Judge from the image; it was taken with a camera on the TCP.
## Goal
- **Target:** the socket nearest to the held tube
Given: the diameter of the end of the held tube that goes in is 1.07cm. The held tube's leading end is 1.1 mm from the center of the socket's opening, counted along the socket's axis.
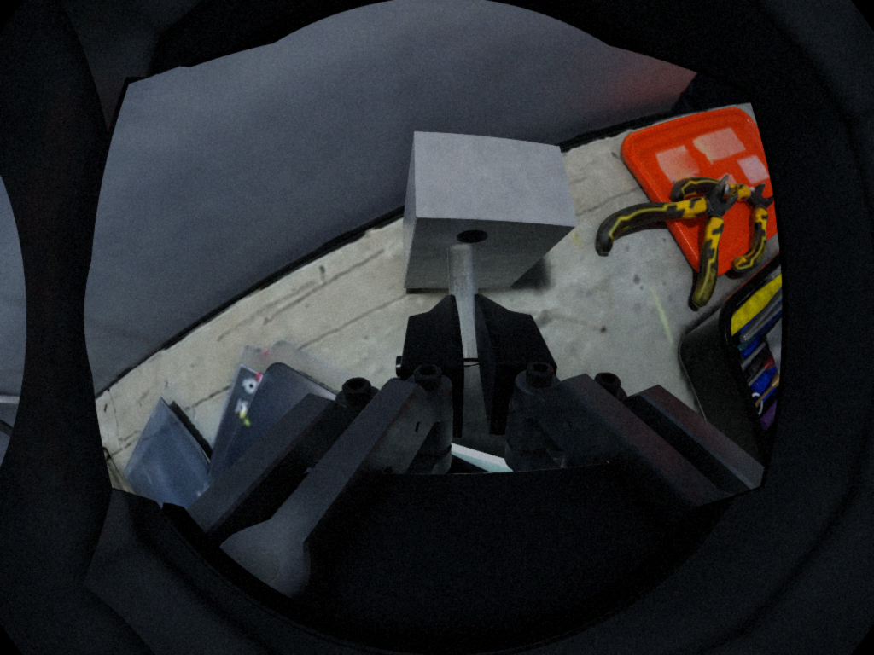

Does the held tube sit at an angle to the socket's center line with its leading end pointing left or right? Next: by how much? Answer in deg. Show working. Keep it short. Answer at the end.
Leading end at (461, 248)
30 mm back along its center line: (465, 324)
If it were straight, that would be at (466, 326)
The difference has a component of 0.6 px left
At about 2.82 px/mm, that's 0.6 / 2.82 = 0.2 mm
Its back end leans asin(0.2 / 30) = 0° that way
So: 0°
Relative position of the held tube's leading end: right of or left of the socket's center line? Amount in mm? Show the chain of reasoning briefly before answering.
Leading end at (461, 248), socket at (472, 236)
Gap along the axis ≈ 1.1 mm
Pushed straight in, it lands at (460, 246)
Its miss has a component of 12.2 px left
Scale that way ≈ 2.7 px/mm
Offset = 12.2 / 2.7 = 4.5 mm
So: 4.5 mm left
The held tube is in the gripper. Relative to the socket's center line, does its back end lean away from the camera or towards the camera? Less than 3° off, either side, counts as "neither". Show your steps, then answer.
If it were straight, the held tube would be seen about 67° from end-on
It's seen about 61° from end-on
Its back end leans 67 - 61 = 6° towards the camera, so its leading end points away from the camera
So: towards
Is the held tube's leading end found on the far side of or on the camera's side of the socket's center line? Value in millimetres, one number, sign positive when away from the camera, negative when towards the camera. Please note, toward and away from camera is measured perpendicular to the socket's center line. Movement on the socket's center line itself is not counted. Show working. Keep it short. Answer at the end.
Leading end at (461, 248), socket at (472, 236)
Gap along the axis ≈ 1.1 mm
Pushed straight in, it lands at (460, 246)
Its miss has a component of 8.6 px away from the camera
Scale that way ≈ 1.08 px/mm
Offset = 8.6 / 1.08 = 8.0 mm
So: +8.0
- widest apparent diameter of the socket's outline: 32 px
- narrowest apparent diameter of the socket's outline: 13 px
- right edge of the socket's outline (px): (488, 235)
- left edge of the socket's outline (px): (456, 237)
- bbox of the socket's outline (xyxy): [456, 229, 488, 243]
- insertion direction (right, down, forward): [-0.04, -0.98, 0.18]
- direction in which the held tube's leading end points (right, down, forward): [-0.03, -0.96, 0.28]
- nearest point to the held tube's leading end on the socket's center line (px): (472, 239)
